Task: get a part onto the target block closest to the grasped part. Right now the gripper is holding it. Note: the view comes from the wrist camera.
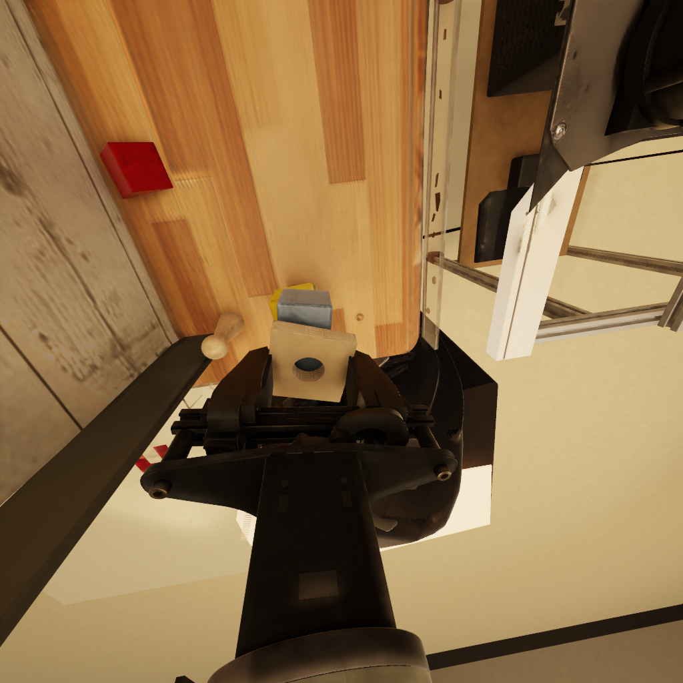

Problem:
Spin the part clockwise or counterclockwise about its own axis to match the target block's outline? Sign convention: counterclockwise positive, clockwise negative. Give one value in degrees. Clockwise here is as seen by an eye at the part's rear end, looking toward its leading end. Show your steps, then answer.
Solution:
Across its leading end, its midline runs from (270, 354) to (346, 363)
Matched to the target block, that would run from (270, 358) to (347, 360)
So it's rolled about 7° clockwise
Answer: +7
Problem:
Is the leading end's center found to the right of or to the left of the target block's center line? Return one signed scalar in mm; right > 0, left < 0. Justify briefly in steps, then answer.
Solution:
Leading end at (309, 359), target block at (304, 354)
Gap along the axis ≈ 5.4 mm
Pushed straight on, it lands at (309, 354)
Its miss has a component of 5.4 px right
Scale that way ≈ 1.75 px/mm
Offset = 5.4 / 1.75 = 3.1 mm
Answer: +3.1
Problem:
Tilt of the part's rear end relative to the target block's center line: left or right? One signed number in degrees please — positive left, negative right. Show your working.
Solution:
Leading end at (309, 359)
10 mm back along its center line: (309, 371)
If it were straight, that would be at (309, 369)
The difference has a component of 0.1 px right
At about 1.92 px/mm, that's 0.1 / 1.92 = 0.1 mm
Its rear end leans asin(0.1 / 10) = 1° that way, so its leading end points left
Answer: -1
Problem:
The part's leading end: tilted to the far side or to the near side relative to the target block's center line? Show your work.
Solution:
Leading end at (309, 359)
10 mm back along its center line: (309, 371)
If it were straight, that would be at (309, 369)
The difference has a component of 2.0 px to the far side
At about 1.6 px/mm, that's 2.0 / 1.6 = 1.2 mm
Its rear end leans asin(1.2 / 10) = 7° that way, so its leading end points to the near side
Answer: Near side
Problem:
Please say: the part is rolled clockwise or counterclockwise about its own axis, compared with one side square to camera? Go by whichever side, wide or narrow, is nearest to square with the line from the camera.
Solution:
Clockwise
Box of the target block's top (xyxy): [276, 303, 333, 396]
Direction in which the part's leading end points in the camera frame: [-0.10, -0.56, 0.82]
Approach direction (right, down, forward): [-0.10, -0.46, 0.88]
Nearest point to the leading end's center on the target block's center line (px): (303, 359)
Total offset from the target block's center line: 3.1 mm
